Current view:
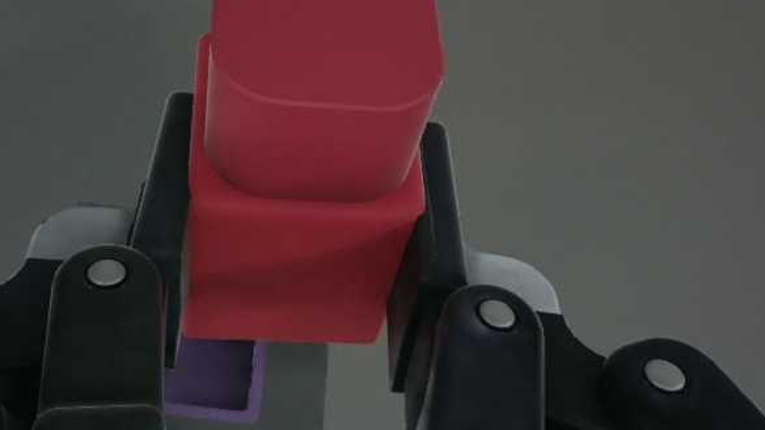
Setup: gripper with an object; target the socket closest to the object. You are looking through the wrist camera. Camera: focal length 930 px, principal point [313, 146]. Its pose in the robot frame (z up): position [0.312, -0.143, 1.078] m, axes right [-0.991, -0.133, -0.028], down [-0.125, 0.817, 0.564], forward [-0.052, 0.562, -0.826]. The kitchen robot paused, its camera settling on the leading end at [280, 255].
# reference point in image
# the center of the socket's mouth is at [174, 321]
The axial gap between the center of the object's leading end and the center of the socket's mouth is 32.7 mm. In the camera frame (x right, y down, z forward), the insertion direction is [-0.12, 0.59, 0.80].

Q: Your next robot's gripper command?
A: Turn the object 5.5° clockwise, as seen from its tail end. Shift the object 18.3 mm to the left and 2.2 mm away from the viewer. Then slide it straight in.

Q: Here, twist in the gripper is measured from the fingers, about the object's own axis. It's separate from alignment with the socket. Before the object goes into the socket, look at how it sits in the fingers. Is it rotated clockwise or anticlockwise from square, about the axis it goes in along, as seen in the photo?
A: It's rotated anticlockwise from square.

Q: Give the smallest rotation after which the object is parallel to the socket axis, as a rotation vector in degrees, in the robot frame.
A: [0, 0, 1]

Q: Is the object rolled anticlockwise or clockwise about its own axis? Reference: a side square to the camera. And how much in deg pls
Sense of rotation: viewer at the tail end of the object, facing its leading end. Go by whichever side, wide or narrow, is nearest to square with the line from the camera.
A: anticlockwise, 9.8°

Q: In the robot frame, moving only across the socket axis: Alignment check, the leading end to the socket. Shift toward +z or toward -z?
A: -z

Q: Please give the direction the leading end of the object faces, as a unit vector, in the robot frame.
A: [0.01, 0.95, -0.32]
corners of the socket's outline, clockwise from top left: [107, 239], [266, 259], [247, 412], [71, 391]
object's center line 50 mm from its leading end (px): [320, 58]
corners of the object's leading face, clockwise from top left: [192, 174], [367, 184], [377, 345], [180, 338]
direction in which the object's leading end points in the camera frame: [-0.13, 0.60, 0.79]
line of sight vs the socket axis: 25.8°
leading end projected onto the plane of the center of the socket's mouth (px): [266, 337]
